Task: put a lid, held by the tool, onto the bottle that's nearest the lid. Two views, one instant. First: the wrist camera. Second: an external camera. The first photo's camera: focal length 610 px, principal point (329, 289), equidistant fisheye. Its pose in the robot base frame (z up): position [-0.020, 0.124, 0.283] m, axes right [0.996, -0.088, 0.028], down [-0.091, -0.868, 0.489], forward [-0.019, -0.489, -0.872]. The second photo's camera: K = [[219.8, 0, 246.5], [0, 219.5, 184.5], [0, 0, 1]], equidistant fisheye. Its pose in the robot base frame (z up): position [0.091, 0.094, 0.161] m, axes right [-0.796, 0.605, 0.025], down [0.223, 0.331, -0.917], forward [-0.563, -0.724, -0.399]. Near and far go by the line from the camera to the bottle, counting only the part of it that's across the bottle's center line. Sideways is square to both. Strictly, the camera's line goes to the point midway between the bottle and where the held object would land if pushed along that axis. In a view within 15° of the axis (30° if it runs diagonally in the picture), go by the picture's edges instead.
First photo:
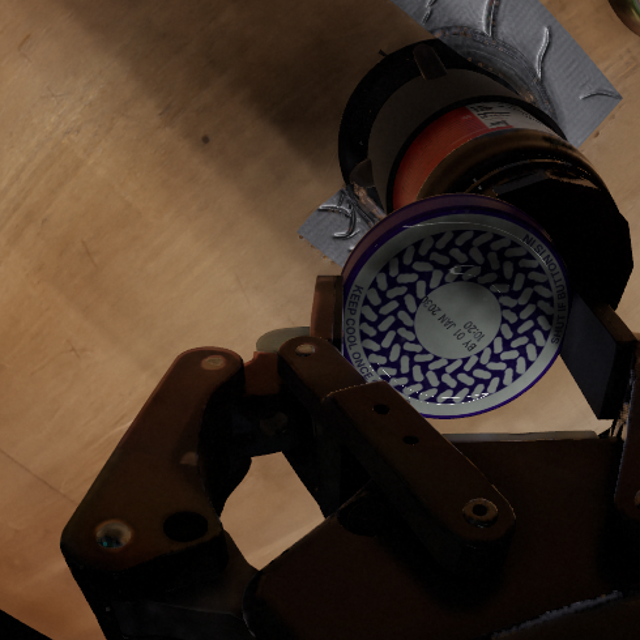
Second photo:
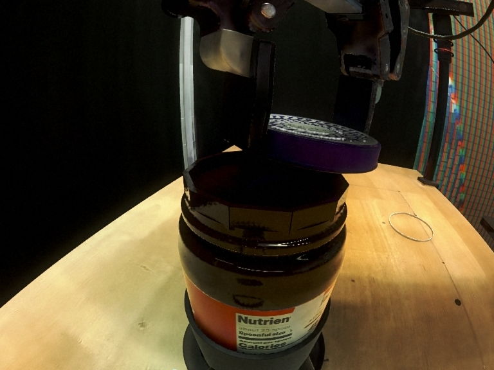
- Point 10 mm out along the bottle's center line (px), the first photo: (555, 292)
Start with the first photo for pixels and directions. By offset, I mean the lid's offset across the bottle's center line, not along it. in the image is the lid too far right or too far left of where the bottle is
too far left
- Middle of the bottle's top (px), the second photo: (266, 169)
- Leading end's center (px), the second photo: (306, 145)
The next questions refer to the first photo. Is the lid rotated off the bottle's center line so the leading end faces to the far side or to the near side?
Far side
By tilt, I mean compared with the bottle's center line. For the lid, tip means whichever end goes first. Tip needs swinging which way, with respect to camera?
Toward the camera.
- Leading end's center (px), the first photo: (453, 307)
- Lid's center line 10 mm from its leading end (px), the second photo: (310, 124)
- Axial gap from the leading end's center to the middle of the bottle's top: 0.51 cm
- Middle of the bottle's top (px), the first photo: (543, 275)
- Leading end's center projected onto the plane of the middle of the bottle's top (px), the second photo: (305, 156)
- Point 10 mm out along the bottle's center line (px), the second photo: (267, 143)
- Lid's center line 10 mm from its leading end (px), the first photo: (459, 324)
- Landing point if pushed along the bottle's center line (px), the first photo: (449, 297)
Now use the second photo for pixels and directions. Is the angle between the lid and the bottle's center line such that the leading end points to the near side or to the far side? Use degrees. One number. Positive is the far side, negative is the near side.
1
